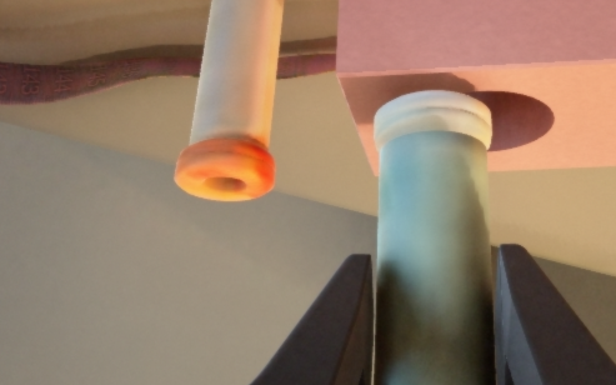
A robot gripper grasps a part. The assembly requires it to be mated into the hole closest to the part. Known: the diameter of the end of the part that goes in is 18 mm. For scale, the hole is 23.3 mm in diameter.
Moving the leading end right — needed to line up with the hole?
Yes
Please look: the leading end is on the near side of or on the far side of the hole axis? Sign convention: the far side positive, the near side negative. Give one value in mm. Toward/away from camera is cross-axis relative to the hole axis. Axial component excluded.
-10
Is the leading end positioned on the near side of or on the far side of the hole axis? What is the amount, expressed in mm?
10 mm to the near side
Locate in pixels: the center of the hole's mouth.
(484, 123)
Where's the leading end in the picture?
(432, 113)
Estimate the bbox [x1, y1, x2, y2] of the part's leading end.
[374, 86, 490, 138]
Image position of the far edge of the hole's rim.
(483, 152)
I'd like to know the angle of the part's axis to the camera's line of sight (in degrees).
64
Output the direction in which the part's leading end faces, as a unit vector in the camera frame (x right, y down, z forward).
[0.00, -0.88, 0.47]
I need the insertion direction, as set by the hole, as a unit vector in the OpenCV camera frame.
[-0.01, -0.88, 0.48]
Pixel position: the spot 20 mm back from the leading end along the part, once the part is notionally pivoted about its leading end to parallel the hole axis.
(434, 238)
